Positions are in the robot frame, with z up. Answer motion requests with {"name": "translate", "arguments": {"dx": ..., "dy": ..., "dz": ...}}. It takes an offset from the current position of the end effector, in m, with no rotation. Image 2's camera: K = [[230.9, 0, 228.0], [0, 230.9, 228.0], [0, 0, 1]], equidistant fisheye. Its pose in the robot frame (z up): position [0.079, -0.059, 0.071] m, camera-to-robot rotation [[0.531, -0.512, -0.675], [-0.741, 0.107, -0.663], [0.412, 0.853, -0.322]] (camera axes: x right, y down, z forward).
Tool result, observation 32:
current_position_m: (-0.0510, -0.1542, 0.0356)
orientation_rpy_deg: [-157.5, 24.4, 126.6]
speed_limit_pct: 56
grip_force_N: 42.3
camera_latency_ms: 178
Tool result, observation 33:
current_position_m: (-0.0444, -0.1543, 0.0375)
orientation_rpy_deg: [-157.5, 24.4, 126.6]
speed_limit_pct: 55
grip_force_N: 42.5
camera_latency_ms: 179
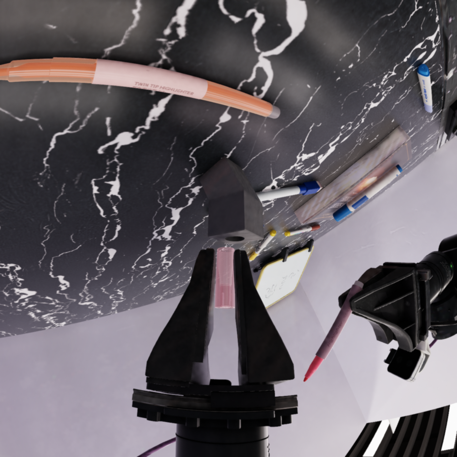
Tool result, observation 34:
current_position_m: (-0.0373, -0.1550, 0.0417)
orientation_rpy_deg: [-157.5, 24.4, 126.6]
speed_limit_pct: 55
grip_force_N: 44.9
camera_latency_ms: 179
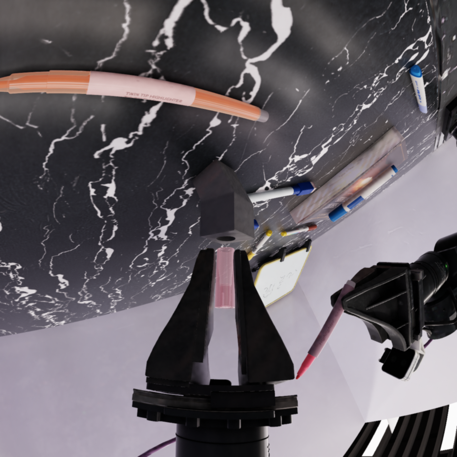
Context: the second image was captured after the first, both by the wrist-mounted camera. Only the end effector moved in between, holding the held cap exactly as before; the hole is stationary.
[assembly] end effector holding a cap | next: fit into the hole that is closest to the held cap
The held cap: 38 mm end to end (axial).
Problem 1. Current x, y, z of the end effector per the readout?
(-0.0373, -0.1550, 0.0417)
